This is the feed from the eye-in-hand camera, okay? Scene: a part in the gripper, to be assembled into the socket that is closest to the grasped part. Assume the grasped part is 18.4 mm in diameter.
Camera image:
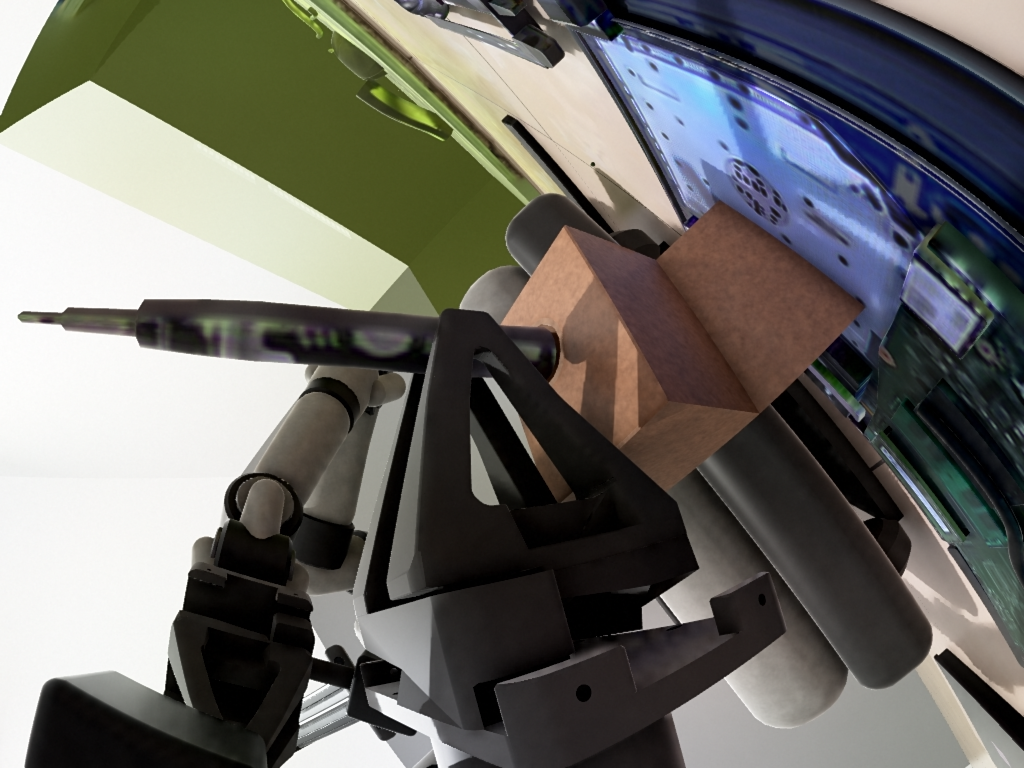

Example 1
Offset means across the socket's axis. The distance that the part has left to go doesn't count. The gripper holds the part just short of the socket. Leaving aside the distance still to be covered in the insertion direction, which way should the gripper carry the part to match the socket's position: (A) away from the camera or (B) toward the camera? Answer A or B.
A

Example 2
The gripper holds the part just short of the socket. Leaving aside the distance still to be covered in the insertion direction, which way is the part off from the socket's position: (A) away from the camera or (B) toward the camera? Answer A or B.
B

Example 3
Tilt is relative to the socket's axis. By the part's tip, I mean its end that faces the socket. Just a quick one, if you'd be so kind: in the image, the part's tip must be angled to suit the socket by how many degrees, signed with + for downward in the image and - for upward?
+3°

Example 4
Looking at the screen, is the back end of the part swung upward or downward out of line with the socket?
downward

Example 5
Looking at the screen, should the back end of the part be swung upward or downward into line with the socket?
upward
